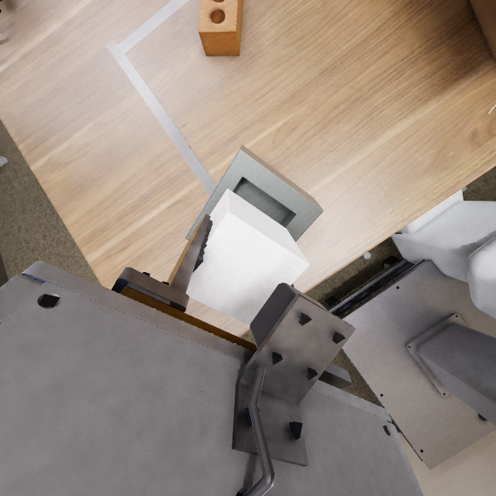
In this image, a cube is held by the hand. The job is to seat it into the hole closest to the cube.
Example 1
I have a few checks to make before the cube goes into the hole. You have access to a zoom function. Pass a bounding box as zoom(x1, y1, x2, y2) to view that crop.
zoom(140, 110, 350, 320)
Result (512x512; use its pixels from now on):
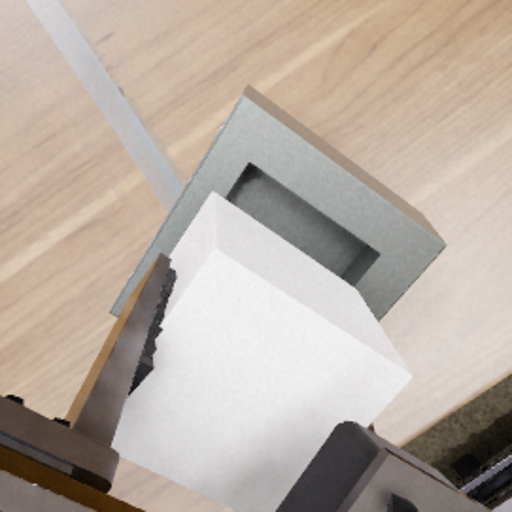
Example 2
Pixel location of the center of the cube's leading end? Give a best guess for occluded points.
[237, 312]
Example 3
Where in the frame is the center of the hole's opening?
[270, 272]
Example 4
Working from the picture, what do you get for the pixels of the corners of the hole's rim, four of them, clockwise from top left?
[249, 161], [381, 254], [288, 364], [164, 290]
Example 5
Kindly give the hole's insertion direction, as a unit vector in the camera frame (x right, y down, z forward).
[0.02, -0.49, 0.87]
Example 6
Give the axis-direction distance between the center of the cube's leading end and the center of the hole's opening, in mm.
31.6 mm
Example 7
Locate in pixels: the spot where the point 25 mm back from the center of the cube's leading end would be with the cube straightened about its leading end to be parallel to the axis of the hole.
[233, 345]
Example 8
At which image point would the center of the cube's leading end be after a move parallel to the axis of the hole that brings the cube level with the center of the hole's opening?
[241, 278]
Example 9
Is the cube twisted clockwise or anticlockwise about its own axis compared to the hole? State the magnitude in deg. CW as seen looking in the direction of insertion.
Clockwise, 1°
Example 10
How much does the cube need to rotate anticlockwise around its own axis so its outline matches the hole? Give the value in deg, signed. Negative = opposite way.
1
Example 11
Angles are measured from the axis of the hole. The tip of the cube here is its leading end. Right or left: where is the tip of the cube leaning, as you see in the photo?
left
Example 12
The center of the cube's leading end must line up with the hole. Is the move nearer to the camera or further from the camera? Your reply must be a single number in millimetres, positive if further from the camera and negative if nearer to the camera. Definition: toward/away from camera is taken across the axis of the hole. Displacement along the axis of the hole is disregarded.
-3.9
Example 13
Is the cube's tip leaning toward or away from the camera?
It's leaning away from the camera.
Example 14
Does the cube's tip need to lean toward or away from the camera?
It needs to lean toward the camera.
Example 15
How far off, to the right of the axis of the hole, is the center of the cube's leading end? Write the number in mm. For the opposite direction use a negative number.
-12.1
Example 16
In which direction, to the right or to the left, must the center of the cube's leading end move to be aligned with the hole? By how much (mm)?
Right, 12.1 mm
